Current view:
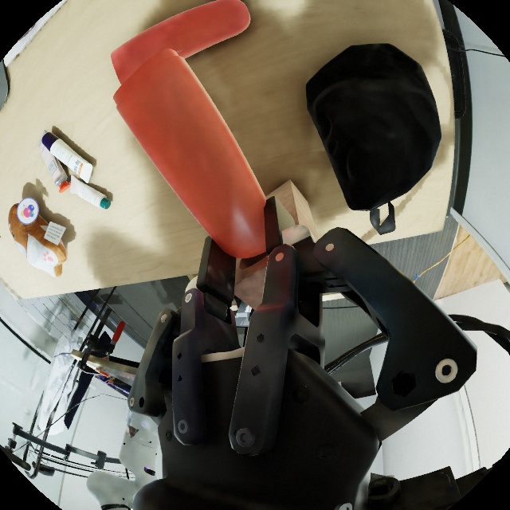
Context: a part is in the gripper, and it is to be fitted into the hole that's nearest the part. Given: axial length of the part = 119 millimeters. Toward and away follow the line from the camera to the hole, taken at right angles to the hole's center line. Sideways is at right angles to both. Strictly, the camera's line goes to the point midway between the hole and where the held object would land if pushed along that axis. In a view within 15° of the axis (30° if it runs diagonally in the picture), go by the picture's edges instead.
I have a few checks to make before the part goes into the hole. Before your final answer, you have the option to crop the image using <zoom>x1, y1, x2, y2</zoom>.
<zoom>60, 50, 330, 320</zoom>
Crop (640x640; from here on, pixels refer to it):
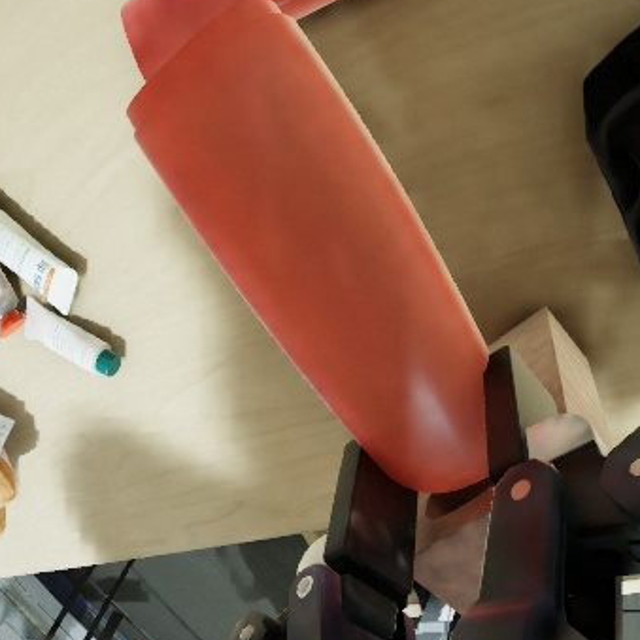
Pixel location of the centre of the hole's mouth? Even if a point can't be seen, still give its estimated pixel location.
(475,476)
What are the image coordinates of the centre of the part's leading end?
(472,476)
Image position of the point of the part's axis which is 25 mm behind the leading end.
(420,395)
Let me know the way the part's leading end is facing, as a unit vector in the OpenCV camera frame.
[0.49, 0.73, 0.47]
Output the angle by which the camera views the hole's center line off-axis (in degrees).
63
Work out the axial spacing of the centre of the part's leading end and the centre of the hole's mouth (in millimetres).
2.4
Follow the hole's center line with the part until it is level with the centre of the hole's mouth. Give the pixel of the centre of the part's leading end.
(479,482)
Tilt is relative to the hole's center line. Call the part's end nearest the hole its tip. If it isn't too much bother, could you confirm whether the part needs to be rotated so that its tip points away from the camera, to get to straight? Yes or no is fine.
No
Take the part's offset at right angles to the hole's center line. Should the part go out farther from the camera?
Yes
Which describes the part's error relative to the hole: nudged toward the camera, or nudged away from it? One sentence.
It's nudged toward the camera.
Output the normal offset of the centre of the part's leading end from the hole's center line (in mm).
3.8
